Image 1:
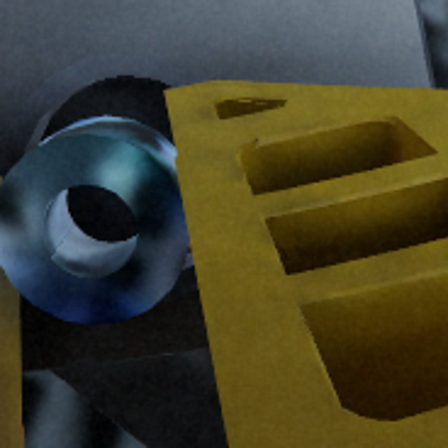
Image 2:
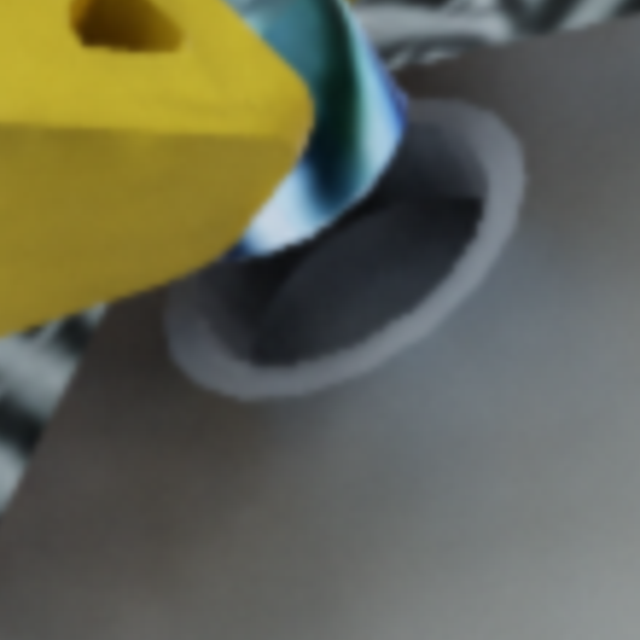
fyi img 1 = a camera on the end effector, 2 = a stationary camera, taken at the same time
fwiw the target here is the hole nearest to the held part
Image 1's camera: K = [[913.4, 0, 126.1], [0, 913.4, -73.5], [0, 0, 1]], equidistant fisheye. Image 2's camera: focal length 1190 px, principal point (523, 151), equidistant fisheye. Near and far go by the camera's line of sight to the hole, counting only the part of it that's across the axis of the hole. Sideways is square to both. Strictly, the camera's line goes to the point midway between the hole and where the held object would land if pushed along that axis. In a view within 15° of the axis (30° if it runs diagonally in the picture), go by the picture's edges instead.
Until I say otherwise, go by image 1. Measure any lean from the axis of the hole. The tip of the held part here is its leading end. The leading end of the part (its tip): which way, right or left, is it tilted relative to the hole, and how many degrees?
Right, 2°
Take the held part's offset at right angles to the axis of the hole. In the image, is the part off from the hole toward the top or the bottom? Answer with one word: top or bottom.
bottom
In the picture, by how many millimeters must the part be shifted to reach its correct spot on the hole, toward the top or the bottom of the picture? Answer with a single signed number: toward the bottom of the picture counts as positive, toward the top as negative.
-1 mm
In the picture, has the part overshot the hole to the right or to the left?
It has overshot to the left.
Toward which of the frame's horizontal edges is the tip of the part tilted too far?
Toward the top edge
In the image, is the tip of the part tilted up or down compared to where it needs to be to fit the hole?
up
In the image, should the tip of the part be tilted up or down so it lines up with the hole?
down
